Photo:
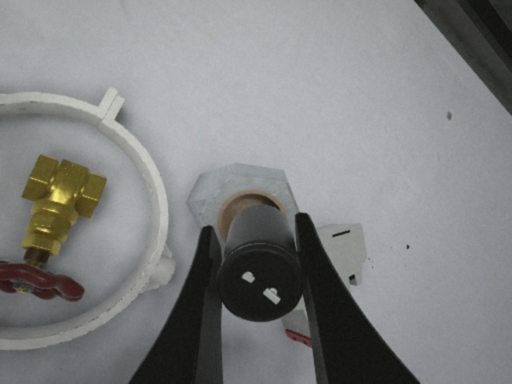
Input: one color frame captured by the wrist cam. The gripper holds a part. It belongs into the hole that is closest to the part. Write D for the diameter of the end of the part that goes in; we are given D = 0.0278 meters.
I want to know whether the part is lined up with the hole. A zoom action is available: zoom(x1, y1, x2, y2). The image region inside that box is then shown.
zoom(170, 130, 360, 320)
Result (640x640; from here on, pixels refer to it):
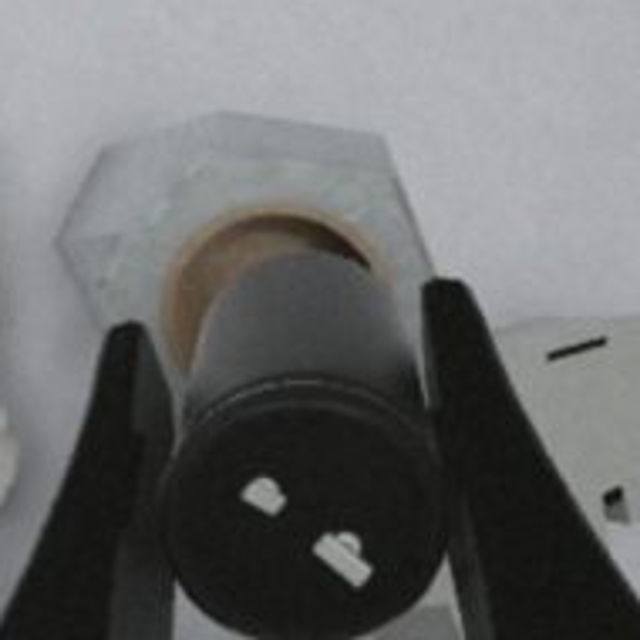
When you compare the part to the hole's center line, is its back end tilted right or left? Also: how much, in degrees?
0°
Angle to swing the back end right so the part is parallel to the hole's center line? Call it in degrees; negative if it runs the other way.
0
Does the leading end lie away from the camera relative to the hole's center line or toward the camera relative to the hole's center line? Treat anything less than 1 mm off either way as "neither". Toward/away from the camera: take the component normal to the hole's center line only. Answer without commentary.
toward
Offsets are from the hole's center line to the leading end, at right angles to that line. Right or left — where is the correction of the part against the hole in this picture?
Left
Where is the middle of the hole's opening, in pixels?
(277, 313)
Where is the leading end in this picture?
(305, 346)
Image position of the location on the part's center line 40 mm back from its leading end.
(304, 506)
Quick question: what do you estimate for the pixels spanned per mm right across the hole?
6.8
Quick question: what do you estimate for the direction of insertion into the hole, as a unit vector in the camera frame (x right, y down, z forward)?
[0.02, -0.30, 0.95]
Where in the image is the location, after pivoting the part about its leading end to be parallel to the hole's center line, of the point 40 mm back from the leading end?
(303, 511)
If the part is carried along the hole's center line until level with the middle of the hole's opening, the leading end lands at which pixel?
(306, 294)
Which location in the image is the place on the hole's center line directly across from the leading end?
(273, 367)
